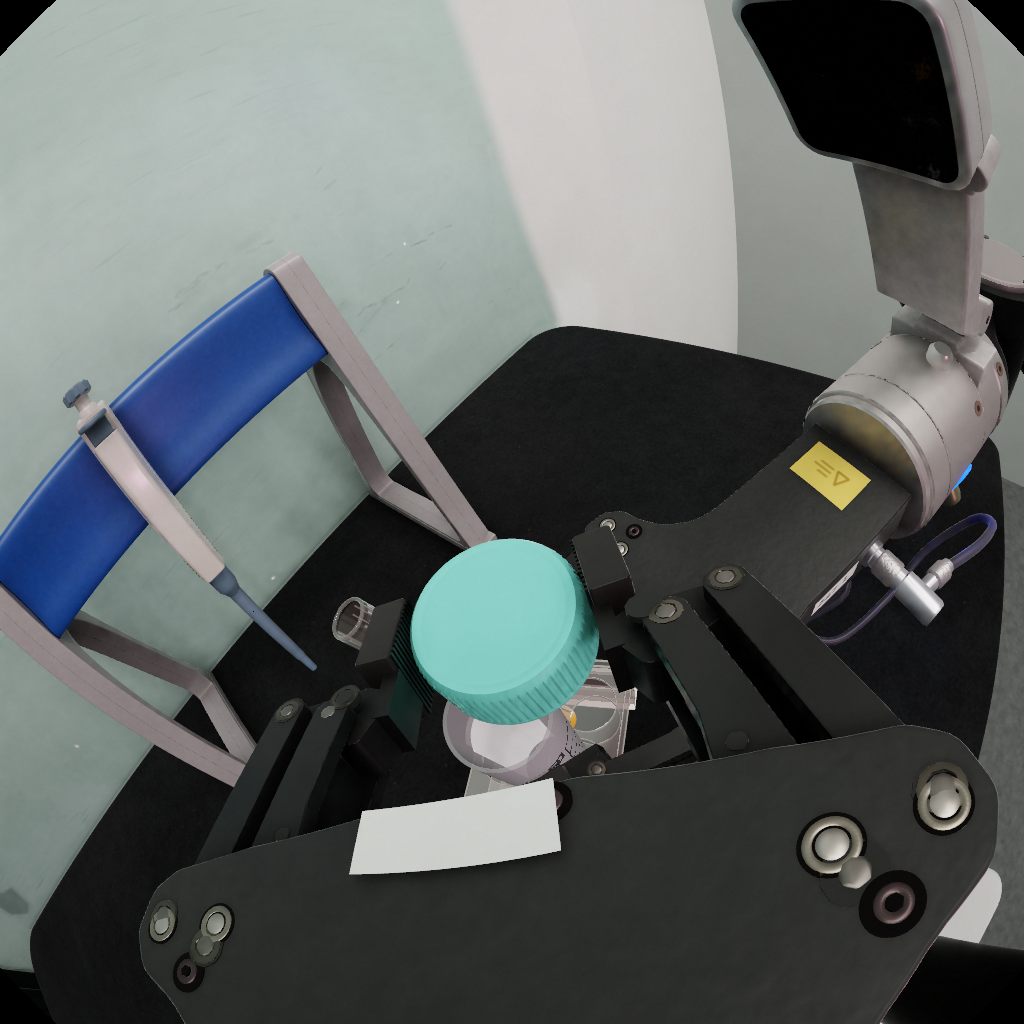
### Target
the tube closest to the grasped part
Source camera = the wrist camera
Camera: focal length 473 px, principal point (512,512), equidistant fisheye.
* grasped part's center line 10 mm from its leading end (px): (496,620)
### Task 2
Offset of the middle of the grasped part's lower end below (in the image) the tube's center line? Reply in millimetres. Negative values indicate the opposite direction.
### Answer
-8.1
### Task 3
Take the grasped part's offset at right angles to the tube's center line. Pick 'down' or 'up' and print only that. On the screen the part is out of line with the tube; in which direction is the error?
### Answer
up
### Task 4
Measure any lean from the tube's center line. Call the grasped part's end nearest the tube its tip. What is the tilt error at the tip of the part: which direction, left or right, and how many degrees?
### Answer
Right, 3°
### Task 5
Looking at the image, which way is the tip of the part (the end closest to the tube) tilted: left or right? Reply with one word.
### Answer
right
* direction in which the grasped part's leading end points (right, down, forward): [0.31, 0.62, 0.72]
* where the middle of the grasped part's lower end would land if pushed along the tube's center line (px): (540,682)
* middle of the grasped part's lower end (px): (513,642)
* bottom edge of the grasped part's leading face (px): (513,725)
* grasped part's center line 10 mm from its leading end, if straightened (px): (499,620)
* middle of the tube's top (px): (496,717)
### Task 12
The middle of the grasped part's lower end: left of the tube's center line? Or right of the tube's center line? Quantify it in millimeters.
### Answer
11.1 mm right
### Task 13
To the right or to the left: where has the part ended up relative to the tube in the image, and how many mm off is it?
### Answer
To the right, 11.1 mm
